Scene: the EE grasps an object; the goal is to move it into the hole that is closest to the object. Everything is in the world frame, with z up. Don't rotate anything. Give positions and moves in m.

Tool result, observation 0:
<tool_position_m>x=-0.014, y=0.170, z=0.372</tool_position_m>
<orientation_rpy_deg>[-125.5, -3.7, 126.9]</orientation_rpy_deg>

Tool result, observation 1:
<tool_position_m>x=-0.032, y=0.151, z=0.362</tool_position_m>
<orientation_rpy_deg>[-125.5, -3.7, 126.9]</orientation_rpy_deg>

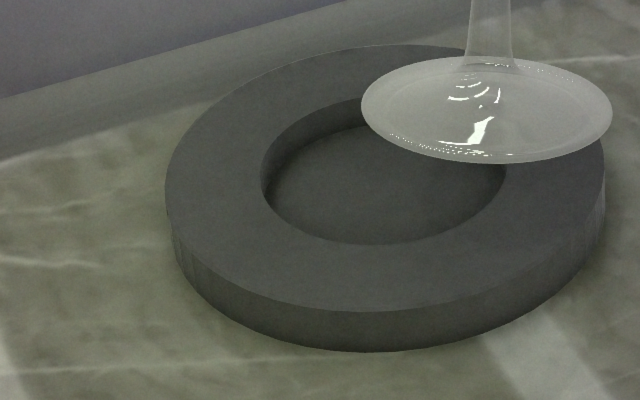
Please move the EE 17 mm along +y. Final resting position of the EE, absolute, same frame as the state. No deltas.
x=-0.032, y=0.168, z=0.362

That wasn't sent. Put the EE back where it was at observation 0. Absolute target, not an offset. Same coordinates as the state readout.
x=-0.014, y=0.170, z=0.372

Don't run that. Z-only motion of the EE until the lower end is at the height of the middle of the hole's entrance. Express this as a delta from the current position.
x=0.000, y=0.000, z=-0.023
